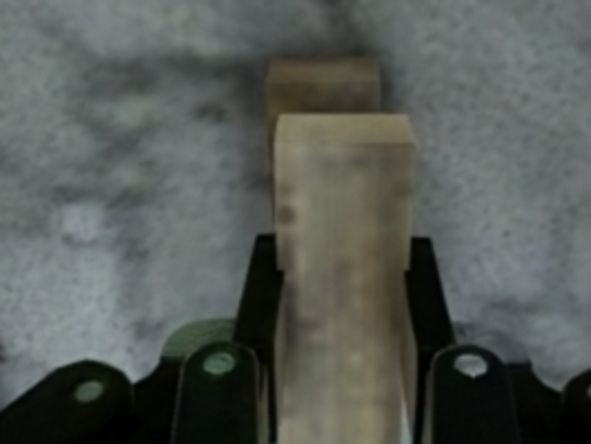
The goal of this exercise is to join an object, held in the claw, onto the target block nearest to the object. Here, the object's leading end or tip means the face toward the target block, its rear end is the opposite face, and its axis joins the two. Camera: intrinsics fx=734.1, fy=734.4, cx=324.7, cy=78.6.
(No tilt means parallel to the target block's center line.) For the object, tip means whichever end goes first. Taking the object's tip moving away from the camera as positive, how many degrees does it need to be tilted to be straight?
-3.8°
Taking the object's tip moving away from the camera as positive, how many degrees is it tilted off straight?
3.8°
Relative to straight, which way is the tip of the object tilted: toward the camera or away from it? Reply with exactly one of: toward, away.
away
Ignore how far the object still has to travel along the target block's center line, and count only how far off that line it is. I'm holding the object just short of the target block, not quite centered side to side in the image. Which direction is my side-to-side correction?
Leftward.
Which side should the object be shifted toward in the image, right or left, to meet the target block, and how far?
Left, 3.6 mm
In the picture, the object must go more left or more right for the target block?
More left
